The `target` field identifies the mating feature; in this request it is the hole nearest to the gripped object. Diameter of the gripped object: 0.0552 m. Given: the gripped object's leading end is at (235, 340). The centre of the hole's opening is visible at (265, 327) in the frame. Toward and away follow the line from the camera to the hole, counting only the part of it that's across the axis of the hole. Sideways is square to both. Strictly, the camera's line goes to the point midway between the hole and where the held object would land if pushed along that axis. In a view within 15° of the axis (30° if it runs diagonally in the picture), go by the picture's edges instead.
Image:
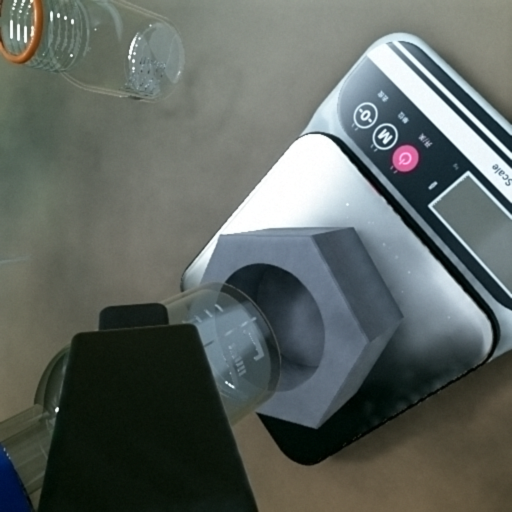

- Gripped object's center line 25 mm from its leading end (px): (189, 367)
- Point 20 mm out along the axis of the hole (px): (238, 340)
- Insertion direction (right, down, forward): [0.57, -0.13, 0.81]
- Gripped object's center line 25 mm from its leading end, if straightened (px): (195, 359)
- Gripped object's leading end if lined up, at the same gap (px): (243, 337)
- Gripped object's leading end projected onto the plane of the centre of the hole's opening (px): (257, 330)
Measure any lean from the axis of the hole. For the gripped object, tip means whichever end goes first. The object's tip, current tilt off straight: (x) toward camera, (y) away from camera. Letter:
x
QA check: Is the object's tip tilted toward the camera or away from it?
The tip is tilted 13° toward the camera.
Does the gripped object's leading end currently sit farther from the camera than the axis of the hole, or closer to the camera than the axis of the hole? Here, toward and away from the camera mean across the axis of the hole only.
Farther
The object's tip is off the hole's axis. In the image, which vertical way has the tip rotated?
Up
